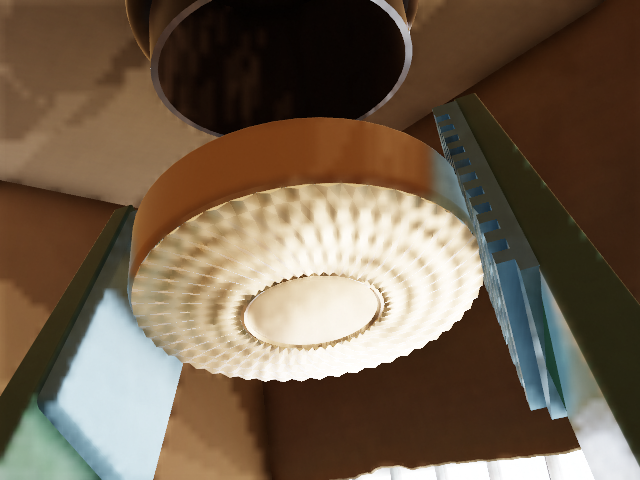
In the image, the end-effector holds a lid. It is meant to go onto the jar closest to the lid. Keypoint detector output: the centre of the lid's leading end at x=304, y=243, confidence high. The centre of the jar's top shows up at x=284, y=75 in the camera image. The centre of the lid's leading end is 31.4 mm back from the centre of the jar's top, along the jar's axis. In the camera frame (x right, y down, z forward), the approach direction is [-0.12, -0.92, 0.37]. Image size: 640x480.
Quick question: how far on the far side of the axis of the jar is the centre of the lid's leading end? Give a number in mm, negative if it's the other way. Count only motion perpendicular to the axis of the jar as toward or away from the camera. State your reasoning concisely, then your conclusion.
Leading end at x=304, y=243, jar at x=284, y=75
Gap along the axis ≈ 31.4 mm
Pushed straight on, it lands at x=285, y=86
Its miss has a component of 11.4 px farther from the camera
Scale that way ≈ 3.36 px/mm
Offset = 11.4 / 3.36 = 3.4 mm
=> 3.4

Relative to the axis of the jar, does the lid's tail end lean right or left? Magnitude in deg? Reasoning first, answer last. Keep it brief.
Leading end at x=304, y=243
10 mm back along its center line: x=310, y=293
If it were straight, that would be at x=311, y=301
The difference has a component of 0.2 px left
At about 6.31 px/mm, that's 0.2 / 6.31 = 0.0 mm
Its tail end leans asin(0.0 / 10) = 0° that way
=> 0°

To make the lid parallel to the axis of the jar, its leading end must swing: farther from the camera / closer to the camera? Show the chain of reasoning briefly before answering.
If it were straight, the lid would be seen about 69° from end-on
It's seen about 53° from end-on
Its tail end leans 69 - 53 = 16° closer to the camera, so its leading end points farther from the camera
=> closer

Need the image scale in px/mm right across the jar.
5.6

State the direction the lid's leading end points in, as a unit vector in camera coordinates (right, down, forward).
[-0.11, -0.79, 0.61]

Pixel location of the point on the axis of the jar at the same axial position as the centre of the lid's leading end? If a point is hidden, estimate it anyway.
x=304, y=235
